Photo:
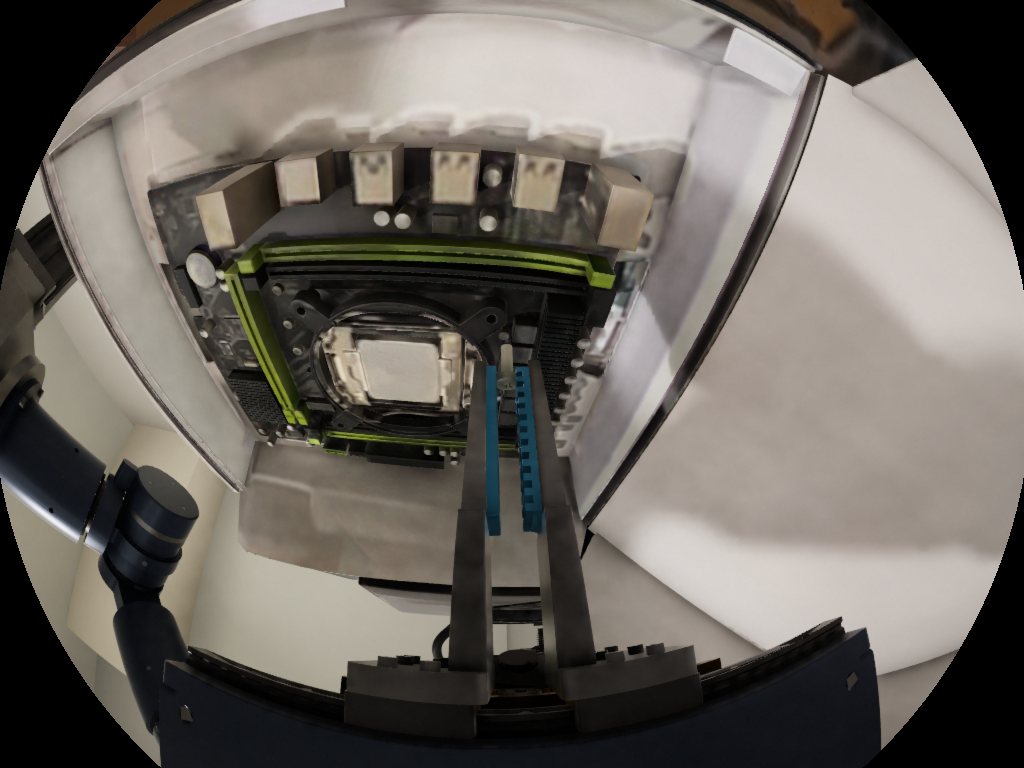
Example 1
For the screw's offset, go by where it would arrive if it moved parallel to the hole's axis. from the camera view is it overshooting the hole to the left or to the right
to the right
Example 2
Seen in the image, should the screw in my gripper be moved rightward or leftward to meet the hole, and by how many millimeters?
Leftward, 5 mm
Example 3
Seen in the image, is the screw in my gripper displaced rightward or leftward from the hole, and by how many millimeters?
Rightward, 5 mm
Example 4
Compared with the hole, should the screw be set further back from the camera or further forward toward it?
Further back
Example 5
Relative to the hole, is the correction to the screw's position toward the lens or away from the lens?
Away from the lens
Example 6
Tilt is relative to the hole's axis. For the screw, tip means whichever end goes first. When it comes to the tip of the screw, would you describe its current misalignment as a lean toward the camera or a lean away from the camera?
Toward
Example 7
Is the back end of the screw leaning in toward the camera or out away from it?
away
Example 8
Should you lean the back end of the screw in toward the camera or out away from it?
toward
